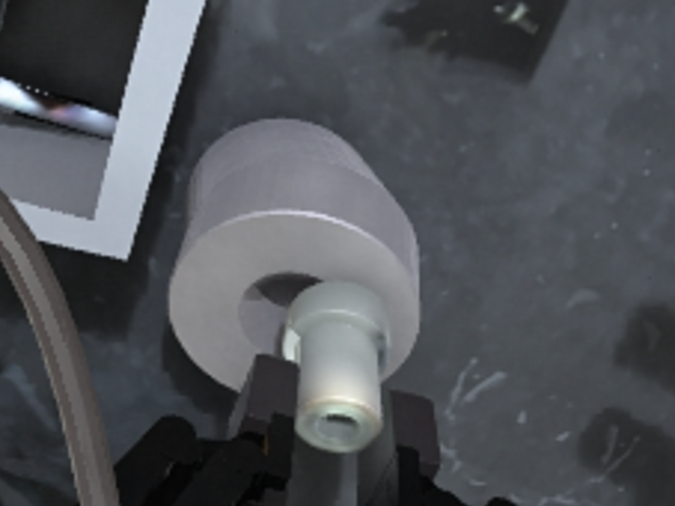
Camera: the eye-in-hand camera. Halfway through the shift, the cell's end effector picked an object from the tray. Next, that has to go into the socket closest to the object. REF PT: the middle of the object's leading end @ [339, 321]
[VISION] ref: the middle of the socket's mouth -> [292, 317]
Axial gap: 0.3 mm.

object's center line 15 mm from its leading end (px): [333, 374]
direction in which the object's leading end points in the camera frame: [0.10, -0.38, 0.92]
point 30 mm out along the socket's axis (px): [275, 427]
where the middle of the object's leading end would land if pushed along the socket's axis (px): [339, 320]
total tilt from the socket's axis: 1.2 deg
